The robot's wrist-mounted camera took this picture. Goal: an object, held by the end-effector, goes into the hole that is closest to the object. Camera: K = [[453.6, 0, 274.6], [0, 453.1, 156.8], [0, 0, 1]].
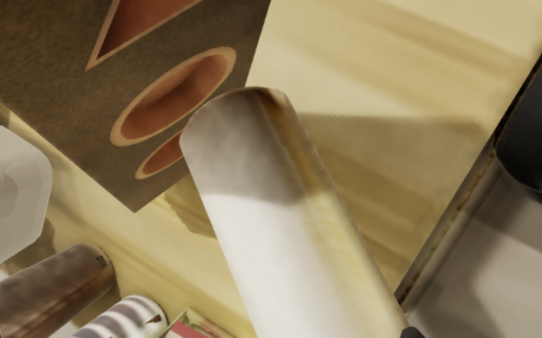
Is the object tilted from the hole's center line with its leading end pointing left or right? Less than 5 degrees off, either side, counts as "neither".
right

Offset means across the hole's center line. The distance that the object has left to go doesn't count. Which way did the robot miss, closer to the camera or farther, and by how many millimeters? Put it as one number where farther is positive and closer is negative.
+3.4 mm

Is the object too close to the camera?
No.

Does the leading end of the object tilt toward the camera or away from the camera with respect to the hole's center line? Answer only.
away

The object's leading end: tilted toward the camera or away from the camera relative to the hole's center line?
away

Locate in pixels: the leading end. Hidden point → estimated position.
[232, 116]

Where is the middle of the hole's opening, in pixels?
[177, 98]

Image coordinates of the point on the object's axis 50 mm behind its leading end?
[288, 236]

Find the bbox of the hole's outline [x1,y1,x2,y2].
[120, 54, 228, 139]

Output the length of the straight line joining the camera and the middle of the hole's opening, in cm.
17.3 cm

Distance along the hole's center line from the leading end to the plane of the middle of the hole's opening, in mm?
17.4 mm

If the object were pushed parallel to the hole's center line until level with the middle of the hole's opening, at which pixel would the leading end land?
[203, 81]

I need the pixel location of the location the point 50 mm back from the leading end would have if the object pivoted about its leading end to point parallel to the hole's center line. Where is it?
[315, 221]

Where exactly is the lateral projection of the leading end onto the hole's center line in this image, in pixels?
[205, 134]
